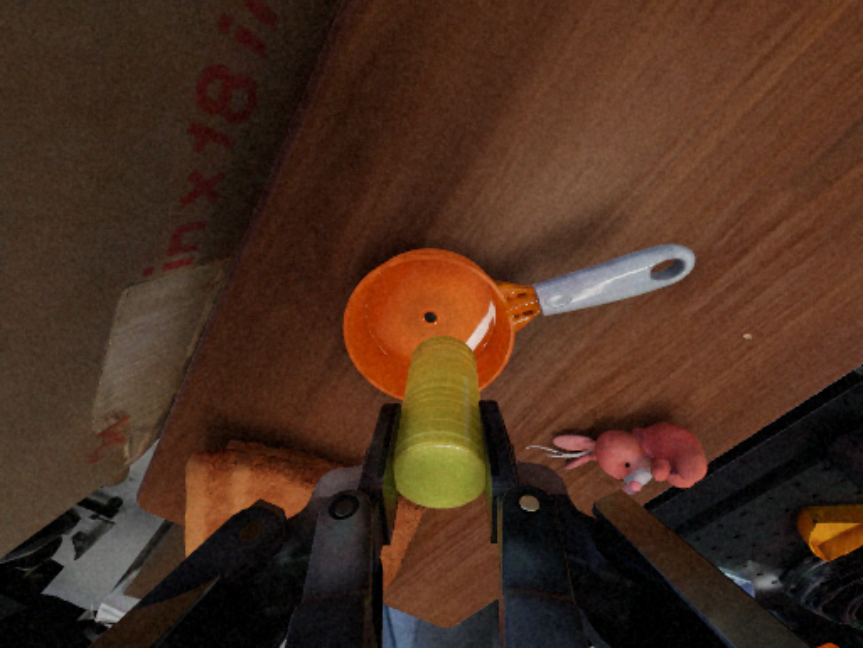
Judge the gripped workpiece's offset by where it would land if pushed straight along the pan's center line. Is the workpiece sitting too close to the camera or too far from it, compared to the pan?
Too close
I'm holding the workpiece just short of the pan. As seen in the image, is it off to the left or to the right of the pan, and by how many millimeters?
To the right, 8.1 mm
